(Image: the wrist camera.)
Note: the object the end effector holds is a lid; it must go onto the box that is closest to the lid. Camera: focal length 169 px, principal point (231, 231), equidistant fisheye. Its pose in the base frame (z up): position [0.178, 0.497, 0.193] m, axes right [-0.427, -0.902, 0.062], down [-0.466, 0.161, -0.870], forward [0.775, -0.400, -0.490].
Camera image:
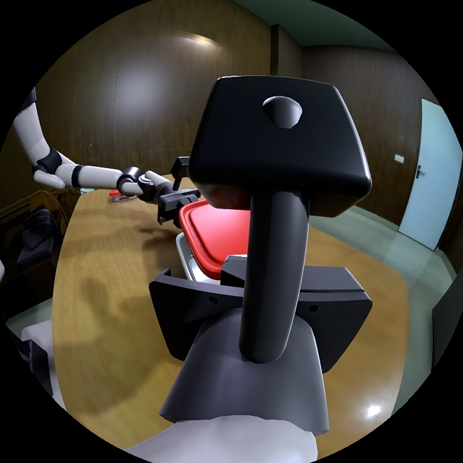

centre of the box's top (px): (220, 250)
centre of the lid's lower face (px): (230, 226)
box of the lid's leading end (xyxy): [174, 194, 303, 289]
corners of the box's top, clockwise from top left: (172, 232), (234, 222), (285, 272), (196, 301)
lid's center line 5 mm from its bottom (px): (230, 223)
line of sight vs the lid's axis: 54°
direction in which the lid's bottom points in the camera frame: [0.01, 0.79, 0.61]
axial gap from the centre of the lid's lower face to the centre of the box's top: 40.2 mm
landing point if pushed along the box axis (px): (228, 251)
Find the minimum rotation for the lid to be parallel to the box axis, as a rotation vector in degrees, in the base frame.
[7, 6, 0]
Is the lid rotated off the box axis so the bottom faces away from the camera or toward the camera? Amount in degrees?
away, 9°
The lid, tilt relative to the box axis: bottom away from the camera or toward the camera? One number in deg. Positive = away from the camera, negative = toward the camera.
9
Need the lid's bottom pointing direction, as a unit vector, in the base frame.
[0.11, -0.12, -0.99]
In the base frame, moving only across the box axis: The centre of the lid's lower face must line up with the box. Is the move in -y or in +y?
+y
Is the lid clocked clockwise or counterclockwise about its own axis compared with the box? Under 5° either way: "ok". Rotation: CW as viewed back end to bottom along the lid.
ok
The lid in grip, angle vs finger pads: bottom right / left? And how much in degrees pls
Hard to tell from this view: probably between 16° left and 18° right. I'd look again from closer, or from another side.
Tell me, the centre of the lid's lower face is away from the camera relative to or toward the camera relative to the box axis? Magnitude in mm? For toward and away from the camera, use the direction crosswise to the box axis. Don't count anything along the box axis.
Hard to tell from this view: somewhere between 7.0 mm toward and 4.0 mm away. A closer look or another angle would help.
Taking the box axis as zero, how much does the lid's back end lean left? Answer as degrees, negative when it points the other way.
4
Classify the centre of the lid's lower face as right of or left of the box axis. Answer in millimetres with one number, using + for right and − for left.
10.9
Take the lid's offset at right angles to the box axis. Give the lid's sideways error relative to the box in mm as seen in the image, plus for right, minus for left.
+10.9 mm
